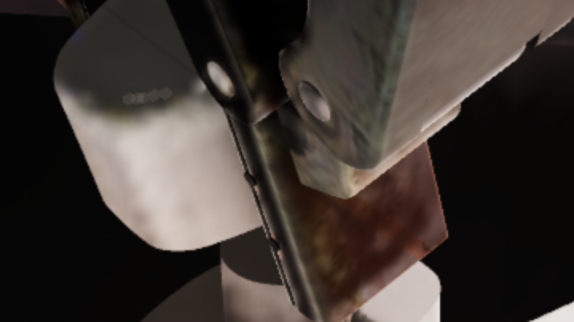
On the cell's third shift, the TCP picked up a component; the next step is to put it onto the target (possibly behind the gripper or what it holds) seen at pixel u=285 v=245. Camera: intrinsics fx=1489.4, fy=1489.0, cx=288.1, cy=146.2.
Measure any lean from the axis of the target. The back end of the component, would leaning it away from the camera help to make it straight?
Yes
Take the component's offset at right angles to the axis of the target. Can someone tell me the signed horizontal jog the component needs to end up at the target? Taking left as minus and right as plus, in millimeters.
+1.7 mm
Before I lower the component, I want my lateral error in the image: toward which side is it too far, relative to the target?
The left.
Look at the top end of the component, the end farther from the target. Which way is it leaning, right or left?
Left
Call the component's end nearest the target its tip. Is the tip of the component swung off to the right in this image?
Yes.
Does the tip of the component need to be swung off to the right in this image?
No.
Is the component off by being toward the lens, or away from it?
Toward the lens, 0.8 mm.
